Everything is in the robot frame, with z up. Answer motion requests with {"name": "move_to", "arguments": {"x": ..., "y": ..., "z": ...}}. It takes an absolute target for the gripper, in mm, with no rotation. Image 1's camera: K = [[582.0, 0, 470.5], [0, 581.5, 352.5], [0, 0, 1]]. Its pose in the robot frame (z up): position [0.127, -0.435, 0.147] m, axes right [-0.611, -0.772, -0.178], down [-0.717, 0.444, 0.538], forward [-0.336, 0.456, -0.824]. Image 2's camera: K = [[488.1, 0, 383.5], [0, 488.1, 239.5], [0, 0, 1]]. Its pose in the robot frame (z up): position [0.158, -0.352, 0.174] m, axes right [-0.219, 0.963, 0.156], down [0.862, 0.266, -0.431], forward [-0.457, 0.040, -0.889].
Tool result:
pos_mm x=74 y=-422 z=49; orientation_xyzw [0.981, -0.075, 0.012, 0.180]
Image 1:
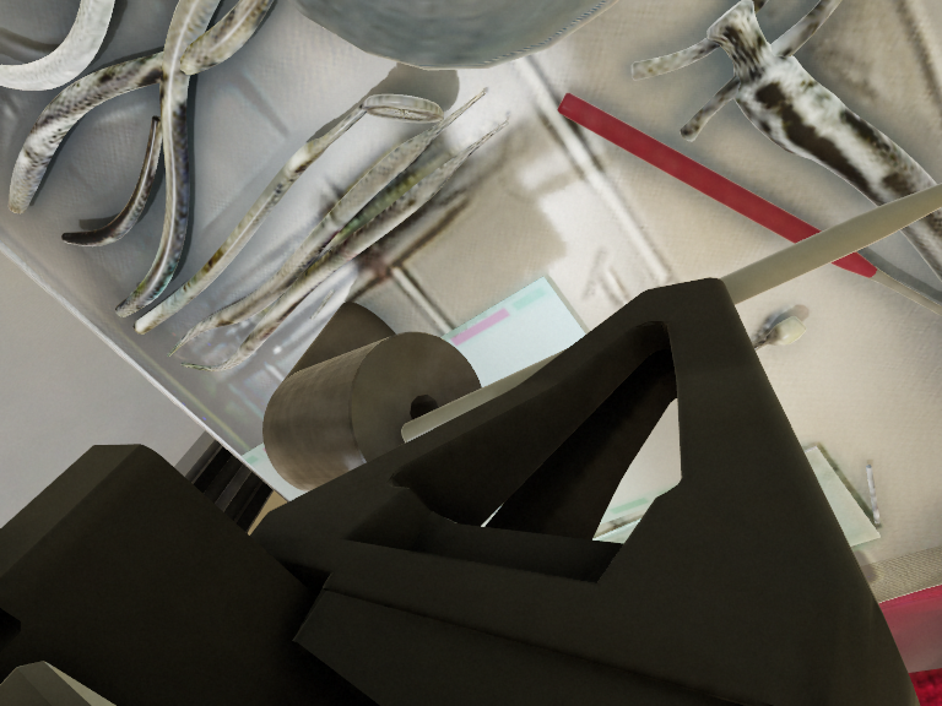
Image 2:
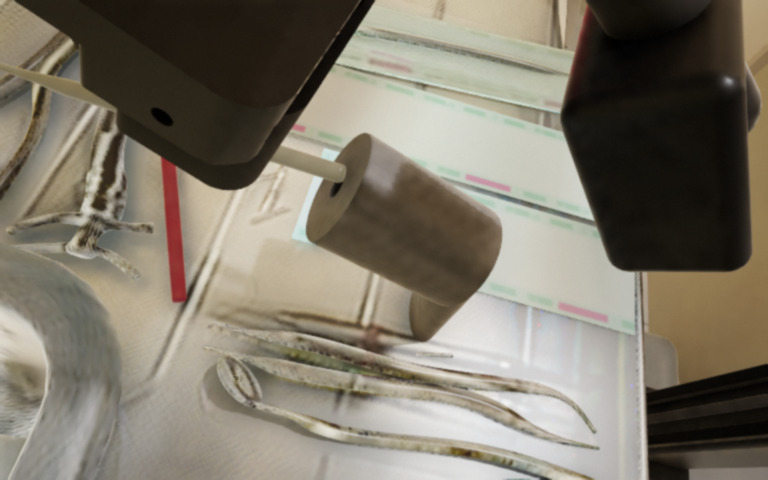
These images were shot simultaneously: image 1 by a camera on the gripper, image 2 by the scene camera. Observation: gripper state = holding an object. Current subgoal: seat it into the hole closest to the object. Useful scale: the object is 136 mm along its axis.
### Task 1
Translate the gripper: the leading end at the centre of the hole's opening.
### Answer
{"name": "move_to", "arguments": {"x": 73, "y": -424, "z": 41}}
